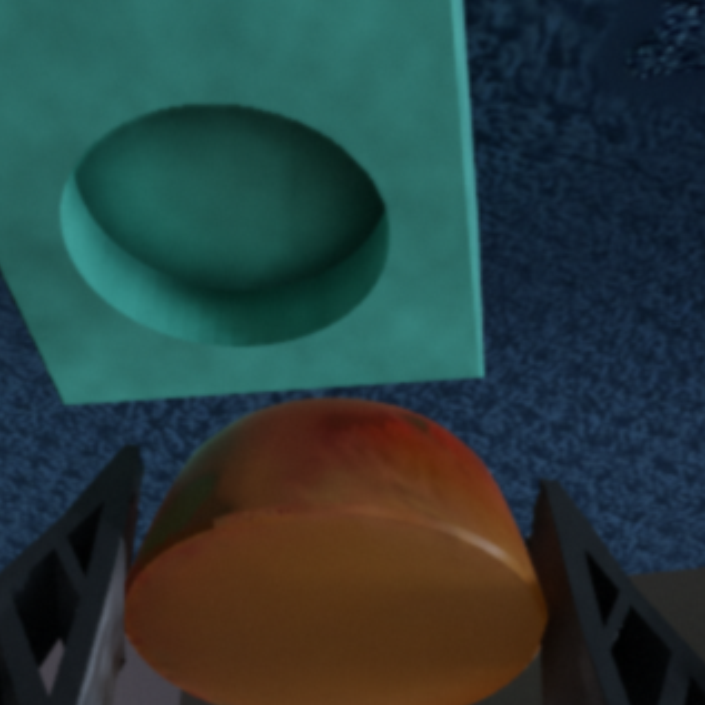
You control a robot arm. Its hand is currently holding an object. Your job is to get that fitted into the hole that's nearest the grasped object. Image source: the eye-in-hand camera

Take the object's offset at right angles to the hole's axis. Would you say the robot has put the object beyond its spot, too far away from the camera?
No

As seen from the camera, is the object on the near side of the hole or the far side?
near

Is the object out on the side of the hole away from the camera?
No

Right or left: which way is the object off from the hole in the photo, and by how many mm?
Right, 14.0 mm

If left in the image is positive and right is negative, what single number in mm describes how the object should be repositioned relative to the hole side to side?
+14.0 mm

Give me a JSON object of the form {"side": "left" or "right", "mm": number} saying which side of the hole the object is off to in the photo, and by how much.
{"side": "right", "mm": 14.0}
